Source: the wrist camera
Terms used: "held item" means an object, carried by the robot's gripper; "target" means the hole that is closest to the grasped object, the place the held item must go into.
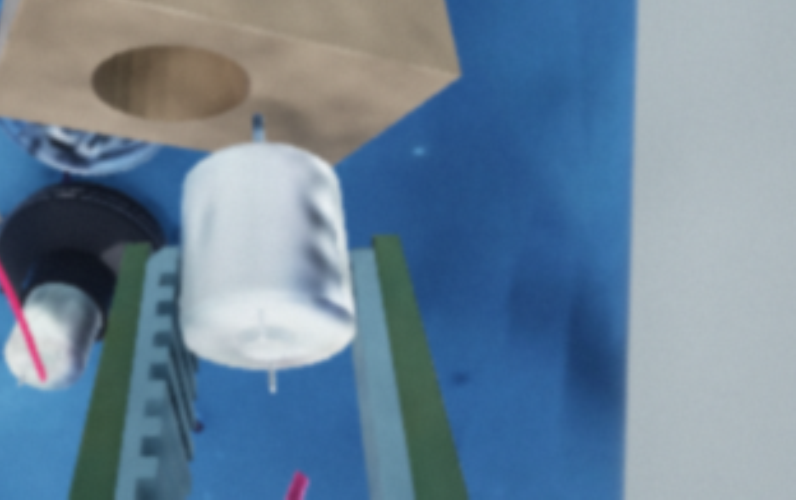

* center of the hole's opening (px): [171, 86]
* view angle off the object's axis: 53°
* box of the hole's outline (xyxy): [90, 45, 251, 121]

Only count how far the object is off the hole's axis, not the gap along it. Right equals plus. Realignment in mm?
-14.4 mm

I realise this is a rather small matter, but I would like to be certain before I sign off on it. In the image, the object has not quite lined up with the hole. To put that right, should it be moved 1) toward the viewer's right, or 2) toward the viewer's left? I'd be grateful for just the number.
2

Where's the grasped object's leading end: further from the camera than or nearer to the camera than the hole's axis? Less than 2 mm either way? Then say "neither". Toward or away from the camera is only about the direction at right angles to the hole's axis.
further
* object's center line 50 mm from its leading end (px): [271, 460]

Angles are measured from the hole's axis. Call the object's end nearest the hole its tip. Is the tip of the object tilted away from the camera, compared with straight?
Yes

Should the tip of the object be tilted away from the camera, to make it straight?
No
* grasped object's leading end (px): [257, 116]
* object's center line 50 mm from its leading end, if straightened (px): [271, 473]
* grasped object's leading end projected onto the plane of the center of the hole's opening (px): [257, 96]
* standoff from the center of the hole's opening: 3.8 mm
